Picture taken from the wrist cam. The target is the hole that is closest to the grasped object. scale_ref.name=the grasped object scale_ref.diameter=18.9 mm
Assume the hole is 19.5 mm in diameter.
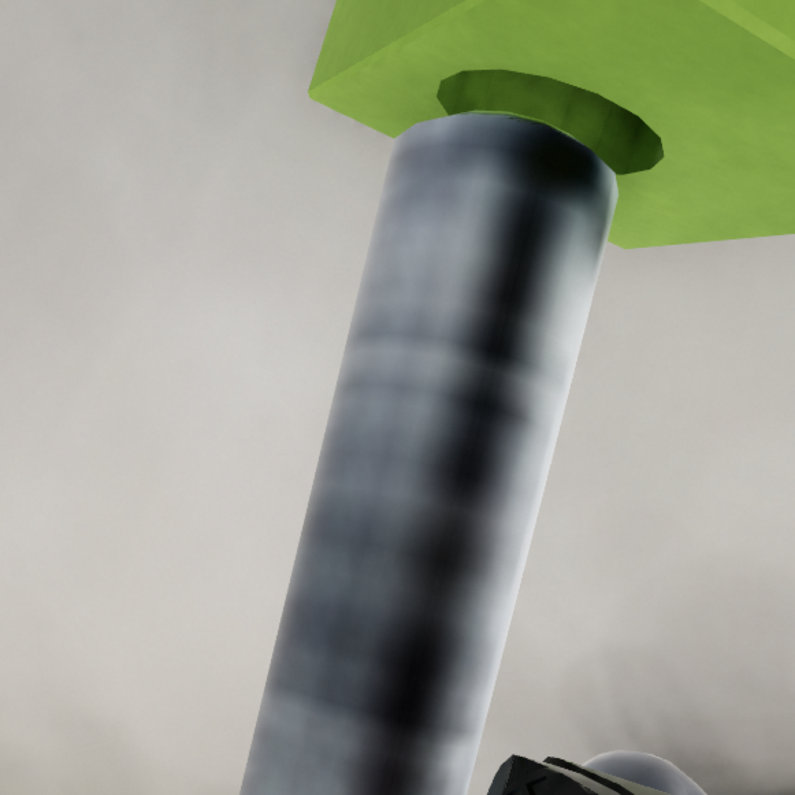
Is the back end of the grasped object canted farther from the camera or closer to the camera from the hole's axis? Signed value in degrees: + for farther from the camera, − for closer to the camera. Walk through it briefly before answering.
If it were straight, the grasped object would be seen about 73° from end-on
It's seen about 65° from end-on
Its back end leans 73 - 65 = 8° closer to the camera, so its leading end points farther from the camera
Answer: -8
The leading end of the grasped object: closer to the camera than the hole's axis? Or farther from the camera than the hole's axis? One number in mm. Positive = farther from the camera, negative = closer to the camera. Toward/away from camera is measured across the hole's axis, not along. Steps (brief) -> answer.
Leading end at (507, 152), hole at (548, 126)
Gap along the axis ≈ 3.5 mm
Pushed straight in, it lands at (522, 110)
Its miss has a component of 7.2 px closer to the camera
Scale that way ≈ 4.3 px/mm
Offset = 7.2 / 4.3 = 1.7 mm
Answer: -1.7
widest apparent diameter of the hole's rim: 233 px
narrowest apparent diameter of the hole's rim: 83 px
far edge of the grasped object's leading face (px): (495, 196)
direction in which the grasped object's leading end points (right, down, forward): [0.24, -0.97, 0.02]
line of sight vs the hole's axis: 71°
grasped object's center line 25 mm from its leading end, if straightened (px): (409, 440)
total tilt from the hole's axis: 10°
